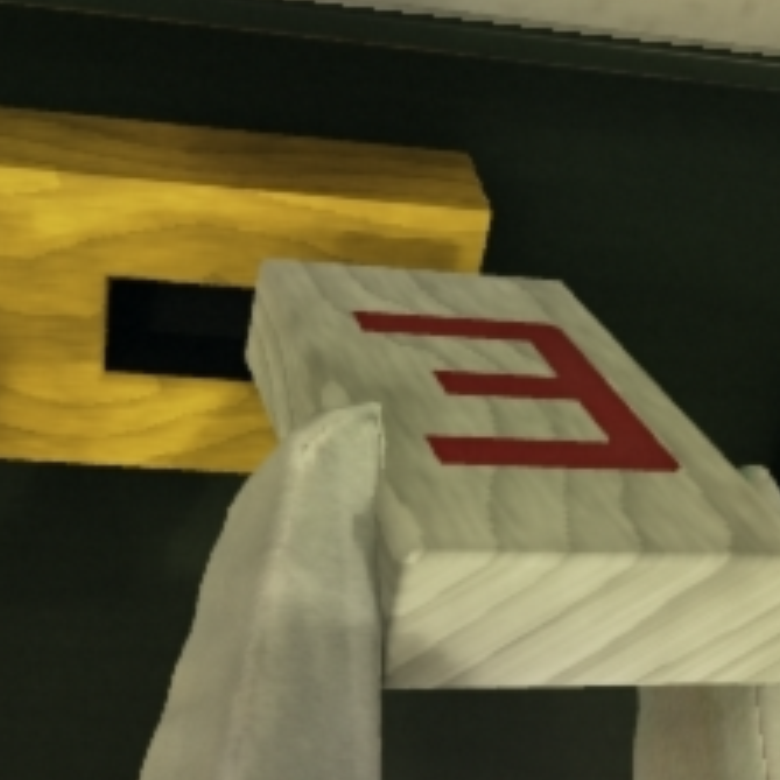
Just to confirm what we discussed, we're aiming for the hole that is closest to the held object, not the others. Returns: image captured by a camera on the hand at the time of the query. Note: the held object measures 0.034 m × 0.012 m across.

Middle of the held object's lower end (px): (406, 318)
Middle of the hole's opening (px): (254, 340)
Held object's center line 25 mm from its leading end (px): (478, 428)
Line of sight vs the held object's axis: 29°
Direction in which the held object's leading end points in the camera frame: [-0.25, -0.43, 0.87]
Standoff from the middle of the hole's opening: 0.0188 m
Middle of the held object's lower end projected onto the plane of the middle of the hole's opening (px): (386, 239)
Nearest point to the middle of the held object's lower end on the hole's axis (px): (259, 427)
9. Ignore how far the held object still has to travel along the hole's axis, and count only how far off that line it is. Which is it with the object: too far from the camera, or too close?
Too close to the camera, 11.1 mm.
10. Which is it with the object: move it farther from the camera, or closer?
Move it farther from the camera, 11.1 mm.
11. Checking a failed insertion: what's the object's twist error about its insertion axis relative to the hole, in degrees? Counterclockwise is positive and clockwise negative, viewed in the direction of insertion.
-3°
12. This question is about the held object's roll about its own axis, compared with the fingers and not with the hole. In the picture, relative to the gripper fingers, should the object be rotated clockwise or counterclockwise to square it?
It should be rotated clockwise.
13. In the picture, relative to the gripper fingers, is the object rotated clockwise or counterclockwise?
It's rotated counterclockwise.
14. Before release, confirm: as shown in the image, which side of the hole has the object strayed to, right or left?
Right
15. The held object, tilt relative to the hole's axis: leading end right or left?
Left
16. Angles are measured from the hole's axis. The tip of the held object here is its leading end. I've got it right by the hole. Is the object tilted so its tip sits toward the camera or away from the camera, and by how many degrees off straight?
Tip away from the camera, 4°
